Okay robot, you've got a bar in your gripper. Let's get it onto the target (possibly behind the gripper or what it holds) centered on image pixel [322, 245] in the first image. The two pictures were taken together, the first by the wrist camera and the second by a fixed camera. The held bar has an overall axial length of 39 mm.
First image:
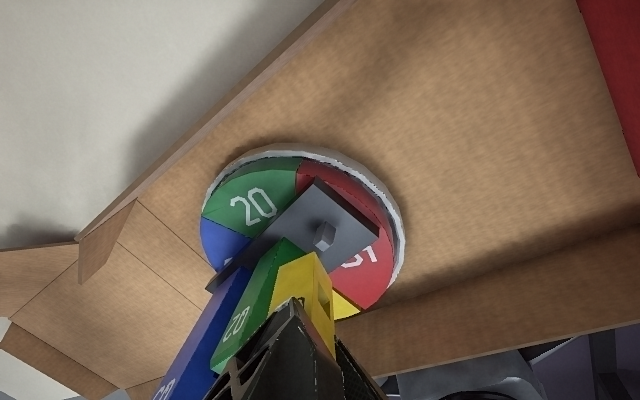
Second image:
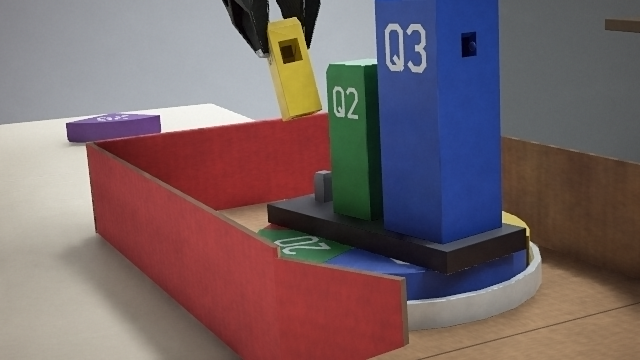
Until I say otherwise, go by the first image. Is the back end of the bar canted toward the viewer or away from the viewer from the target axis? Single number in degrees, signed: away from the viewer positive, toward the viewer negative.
-15
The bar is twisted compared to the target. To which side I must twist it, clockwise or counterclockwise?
Counterclockwise
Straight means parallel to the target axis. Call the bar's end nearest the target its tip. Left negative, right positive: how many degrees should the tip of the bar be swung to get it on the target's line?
7°
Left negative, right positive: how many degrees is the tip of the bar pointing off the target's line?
-7°
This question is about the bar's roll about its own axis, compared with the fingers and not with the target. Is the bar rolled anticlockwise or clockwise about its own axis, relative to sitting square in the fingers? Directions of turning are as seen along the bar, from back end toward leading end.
Clockwise
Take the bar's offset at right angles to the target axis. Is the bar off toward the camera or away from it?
toward
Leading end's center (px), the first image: x=305, y=274
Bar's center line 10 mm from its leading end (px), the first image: x=304, y=291
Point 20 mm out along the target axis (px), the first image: x=313, y=281
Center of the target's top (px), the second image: x=323, y=171
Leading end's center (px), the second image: x=302, y=115
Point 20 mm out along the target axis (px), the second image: x=321, y=123
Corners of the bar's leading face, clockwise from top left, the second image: x=282, y=121, x=289, y=117, x=322, y=109, x=314, y=114
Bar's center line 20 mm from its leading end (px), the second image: x=290, y=67
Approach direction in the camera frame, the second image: [0.06, 0.98, 0.21]
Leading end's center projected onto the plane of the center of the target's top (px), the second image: x=306, y=173
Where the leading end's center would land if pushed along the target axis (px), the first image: x=318, y=232
